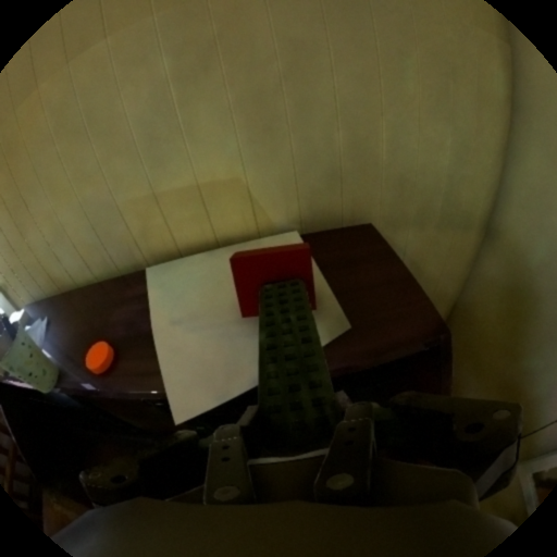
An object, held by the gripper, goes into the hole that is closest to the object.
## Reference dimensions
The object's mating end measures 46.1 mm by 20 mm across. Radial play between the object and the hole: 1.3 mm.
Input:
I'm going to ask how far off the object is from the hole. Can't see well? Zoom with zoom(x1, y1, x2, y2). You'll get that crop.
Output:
zoom(160, 250, 390, 480)
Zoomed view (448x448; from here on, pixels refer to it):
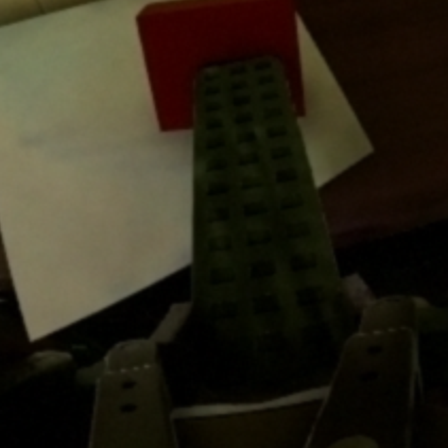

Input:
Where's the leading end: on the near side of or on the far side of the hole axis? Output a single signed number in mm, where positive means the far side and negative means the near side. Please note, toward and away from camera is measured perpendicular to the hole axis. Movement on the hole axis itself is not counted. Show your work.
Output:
Leading end at x=239, y=74, hole at x=242, y=77
Gap along the axis ≈ 12.0 mm
Pushed straight in, it lands at x=240, y=66
Its miss has a component of 10.3 px to the near side
Scale that way ≈ 1.66 px/mm
Offset = 10.3 / 1.66 = 6.2 mm
Final answer: -6.2

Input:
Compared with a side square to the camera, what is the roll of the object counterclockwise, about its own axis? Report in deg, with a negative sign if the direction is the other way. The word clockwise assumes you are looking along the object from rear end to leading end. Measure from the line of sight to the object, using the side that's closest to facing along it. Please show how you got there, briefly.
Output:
Across its leading end, its midline runs from x=203, y=81 to x=275, y=67
Square to the camera, that would run from x=203, y=79 to x=275, y=69
So it's rolled about 5° counterclockwise
Final answer: 5

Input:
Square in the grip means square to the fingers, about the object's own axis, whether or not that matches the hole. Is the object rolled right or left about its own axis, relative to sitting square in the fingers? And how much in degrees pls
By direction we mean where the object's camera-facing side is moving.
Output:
1° right

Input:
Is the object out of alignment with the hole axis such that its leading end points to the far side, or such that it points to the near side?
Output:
Near side

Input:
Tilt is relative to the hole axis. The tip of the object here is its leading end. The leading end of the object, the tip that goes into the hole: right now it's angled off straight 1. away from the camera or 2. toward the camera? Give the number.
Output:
2

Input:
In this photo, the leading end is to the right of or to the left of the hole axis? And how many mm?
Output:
1.6 mm left

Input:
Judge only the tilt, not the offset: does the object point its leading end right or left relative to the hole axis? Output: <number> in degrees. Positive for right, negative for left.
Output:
-6

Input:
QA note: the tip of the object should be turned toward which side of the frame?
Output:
Right

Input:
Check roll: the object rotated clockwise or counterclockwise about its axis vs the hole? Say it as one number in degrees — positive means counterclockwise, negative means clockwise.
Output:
3

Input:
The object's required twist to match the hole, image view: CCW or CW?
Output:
CW

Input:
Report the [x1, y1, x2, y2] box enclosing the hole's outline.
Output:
[196, 53, 287, 99]

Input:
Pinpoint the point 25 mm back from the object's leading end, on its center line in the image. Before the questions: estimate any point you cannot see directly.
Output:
x=242, y=101

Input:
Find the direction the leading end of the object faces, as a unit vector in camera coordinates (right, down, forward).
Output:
[-0.05, -0.50, 0.86]
